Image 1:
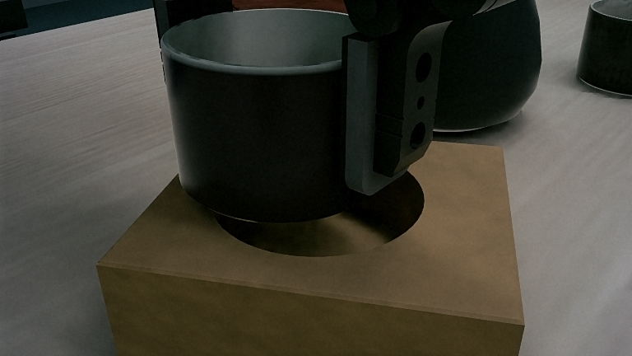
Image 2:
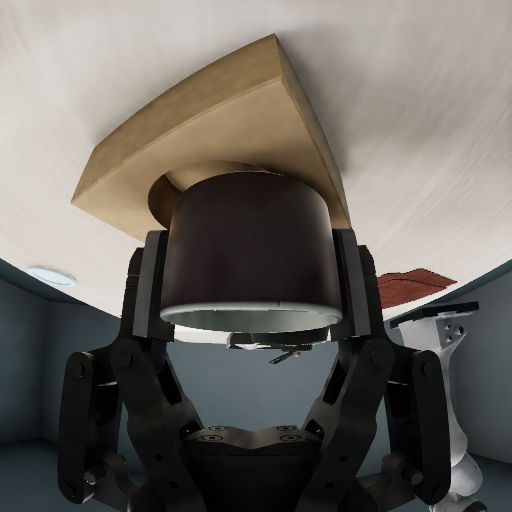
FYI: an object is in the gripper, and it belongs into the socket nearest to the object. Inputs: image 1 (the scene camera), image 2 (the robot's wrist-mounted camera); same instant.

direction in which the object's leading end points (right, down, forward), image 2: [0.00, -0.93, 0.37]
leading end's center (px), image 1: (282, 174)
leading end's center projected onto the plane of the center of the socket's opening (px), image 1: (283, 183)
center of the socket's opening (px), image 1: (317, 192)
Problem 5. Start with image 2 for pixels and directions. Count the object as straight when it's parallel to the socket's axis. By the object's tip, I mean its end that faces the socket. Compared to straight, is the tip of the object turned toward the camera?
Yes
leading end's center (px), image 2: (250, 215)
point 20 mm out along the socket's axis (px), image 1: (316, 127)
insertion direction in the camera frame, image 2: [0.00, -0.92, 0.40]
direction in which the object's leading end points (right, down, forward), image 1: [-0.01, 0.88, 0.47]
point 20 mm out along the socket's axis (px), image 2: (219, 260)
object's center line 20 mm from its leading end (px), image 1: (281, 108)
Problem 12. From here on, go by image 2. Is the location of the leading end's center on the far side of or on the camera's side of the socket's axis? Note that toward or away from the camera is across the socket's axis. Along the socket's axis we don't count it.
camera's side
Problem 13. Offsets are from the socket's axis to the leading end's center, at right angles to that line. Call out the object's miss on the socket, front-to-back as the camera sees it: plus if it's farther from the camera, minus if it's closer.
-3.2 mm
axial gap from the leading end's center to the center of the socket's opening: 2.9 mm
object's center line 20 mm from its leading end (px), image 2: (250, 266)
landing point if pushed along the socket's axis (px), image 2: (250, 209)
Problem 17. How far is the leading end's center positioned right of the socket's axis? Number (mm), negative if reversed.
10.9
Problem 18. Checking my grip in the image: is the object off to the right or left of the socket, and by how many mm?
Right, 10.9 mm
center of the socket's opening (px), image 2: (222, 212)
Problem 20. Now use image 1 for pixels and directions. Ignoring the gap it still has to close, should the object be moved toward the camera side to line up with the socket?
Yes
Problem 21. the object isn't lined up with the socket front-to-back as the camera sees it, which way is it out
back, away from the camera
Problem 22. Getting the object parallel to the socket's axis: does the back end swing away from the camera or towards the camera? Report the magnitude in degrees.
1° towards
